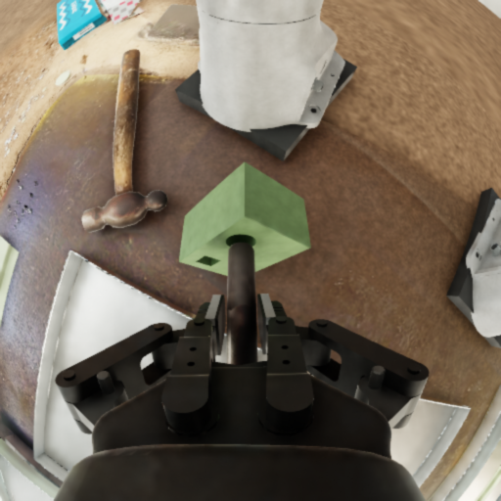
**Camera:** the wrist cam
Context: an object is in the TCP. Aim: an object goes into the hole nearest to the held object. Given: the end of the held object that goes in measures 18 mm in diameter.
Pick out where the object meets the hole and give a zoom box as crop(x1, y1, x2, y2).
crop(160, 210, 290, 340)
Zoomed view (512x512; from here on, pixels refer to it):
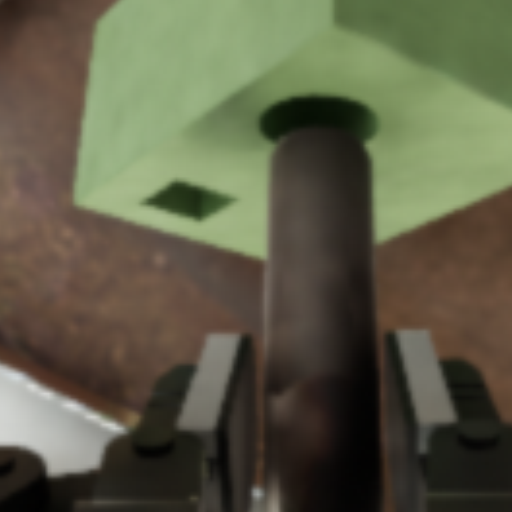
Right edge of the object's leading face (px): (367, 147)
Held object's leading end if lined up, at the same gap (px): (318, 138)
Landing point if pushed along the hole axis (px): (320, 134)
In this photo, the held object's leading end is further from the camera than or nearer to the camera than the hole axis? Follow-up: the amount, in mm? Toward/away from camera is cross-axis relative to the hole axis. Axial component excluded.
Further, 3 mm
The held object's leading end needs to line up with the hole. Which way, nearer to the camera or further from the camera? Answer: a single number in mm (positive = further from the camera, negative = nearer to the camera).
-3
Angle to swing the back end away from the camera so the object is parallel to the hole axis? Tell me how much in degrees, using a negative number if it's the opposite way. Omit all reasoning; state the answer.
1
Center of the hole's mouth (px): (319, 125)
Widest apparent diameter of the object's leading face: 94 px
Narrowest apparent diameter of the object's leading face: 44 px
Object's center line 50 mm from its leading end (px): (321, 432)
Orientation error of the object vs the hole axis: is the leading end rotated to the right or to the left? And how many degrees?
0°
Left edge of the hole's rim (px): (257, 125)
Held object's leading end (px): (320, 147)
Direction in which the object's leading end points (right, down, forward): [-0.02, -0.89, 0.45]
